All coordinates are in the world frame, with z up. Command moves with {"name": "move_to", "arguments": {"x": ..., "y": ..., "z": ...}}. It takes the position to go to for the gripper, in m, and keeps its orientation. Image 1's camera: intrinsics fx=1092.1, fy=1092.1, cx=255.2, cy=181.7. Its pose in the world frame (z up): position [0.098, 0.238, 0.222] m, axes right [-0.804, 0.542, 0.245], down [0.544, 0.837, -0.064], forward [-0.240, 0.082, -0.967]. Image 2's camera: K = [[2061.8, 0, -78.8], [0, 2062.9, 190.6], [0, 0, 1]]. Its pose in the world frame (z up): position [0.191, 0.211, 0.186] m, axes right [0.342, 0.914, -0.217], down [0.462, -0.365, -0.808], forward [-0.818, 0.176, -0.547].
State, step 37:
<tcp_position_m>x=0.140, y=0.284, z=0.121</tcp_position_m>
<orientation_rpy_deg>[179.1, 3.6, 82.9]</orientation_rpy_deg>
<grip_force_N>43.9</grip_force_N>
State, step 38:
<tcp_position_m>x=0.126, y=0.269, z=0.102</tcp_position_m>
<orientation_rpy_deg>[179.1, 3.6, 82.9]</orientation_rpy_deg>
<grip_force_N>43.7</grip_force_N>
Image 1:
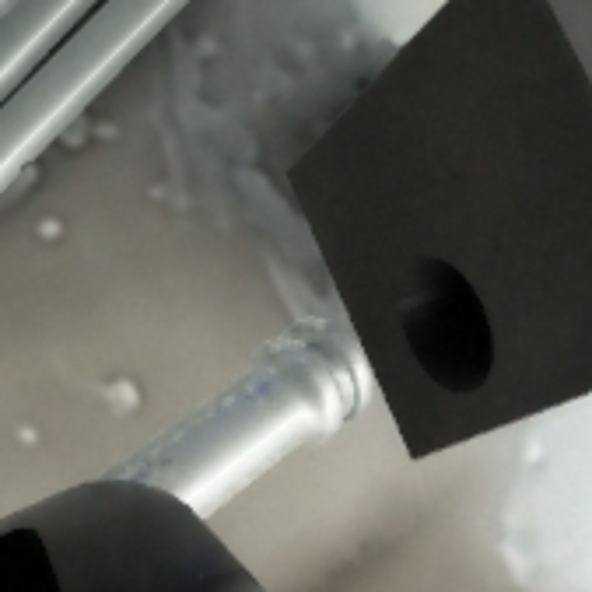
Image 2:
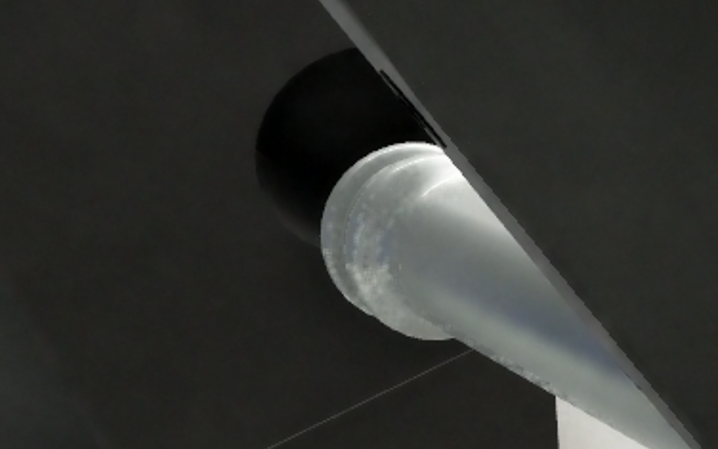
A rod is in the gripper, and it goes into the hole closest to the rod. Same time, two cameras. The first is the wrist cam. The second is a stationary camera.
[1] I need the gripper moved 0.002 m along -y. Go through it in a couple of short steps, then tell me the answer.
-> Now at x=0.126, y=0.269, z=0.102
Move by x=0.000, y=-0.002, z=0.000
x: 0.126 + 0.000 = 0.126
y: 0.269 - 0.002 = 0.267
z: 0.102 + 0.000 = 0.102
Final answer: {"name": "move_to", "arguments": {"x": 0.126, "y": 0.267, "z": 0.102}}

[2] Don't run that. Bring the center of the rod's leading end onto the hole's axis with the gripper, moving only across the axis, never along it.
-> {"name": "move_to", "arguments": {"x": 0.126, "y": 0.269, "z": 0.102}}

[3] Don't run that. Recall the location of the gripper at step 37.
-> x=0.140, y=0.284, z=0.121
